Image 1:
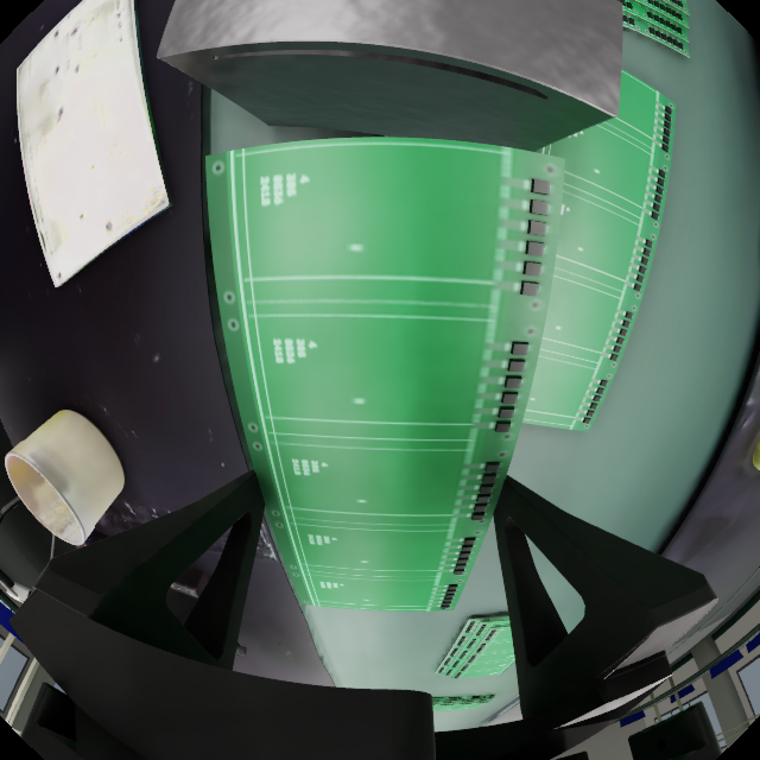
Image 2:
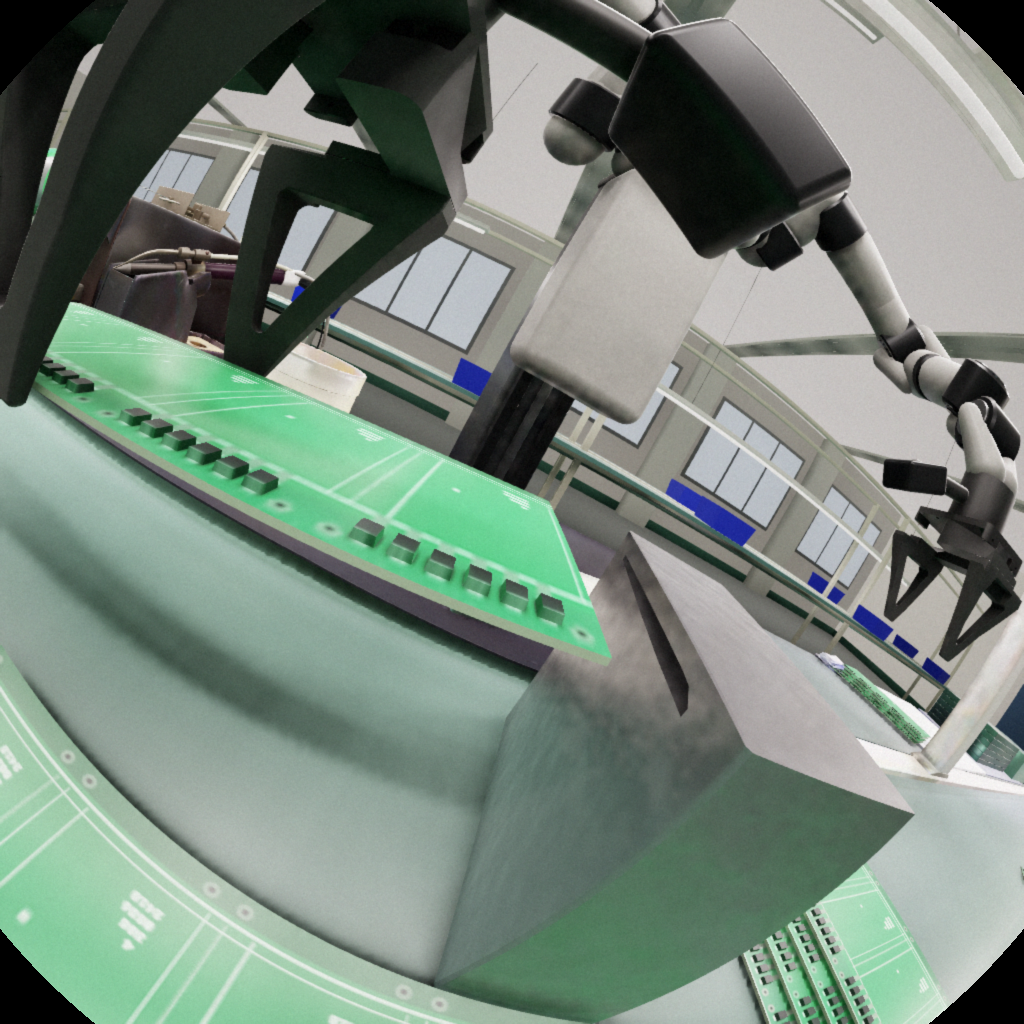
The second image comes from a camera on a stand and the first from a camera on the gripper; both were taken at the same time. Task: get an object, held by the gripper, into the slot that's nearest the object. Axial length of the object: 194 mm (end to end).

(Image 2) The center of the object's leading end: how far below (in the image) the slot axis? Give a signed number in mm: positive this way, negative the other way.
-2.7
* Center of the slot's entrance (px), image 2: (643, 607)
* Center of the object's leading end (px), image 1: (382, 137)
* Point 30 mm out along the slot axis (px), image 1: (350, 171)
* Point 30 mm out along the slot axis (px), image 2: (523, 540)
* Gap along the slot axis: 22.0 mm

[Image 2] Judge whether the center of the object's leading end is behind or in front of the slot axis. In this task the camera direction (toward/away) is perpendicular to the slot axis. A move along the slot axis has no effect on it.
In front
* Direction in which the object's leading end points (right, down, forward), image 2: [0.91, 0.40, 0.12]
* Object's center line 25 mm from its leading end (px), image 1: (381, 250)

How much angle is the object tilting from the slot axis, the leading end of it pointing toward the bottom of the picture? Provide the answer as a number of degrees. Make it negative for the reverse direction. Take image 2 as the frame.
-6

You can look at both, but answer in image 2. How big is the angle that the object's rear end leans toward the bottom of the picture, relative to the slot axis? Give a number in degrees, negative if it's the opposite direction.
6
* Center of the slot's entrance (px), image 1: (374, 56)
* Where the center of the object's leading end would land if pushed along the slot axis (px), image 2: (659, 600)
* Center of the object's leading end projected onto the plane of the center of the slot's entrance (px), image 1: (400, 51)

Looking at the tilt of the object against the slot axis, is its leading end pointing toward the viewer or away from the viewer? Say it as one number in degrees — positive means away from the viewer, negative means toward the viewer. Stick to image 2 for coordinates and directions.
8

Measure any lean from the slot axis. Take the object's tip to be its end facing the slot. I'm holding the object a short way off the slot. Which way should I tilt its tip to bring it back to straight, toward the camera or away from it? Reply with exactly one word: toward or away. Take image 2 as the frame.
toward
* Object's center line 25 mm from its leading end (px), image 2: (448, 497)
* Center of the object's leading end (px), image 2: (566, 548)

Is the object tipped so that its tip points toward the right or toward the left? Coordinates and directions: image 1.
Its tip points toward the left.

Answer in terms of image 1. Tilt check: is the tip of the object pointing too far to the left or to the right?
left

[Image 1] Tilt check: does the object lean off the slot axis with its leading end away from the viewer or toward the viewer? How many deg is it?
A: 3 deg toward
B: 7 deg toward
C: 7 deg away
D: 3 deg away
A
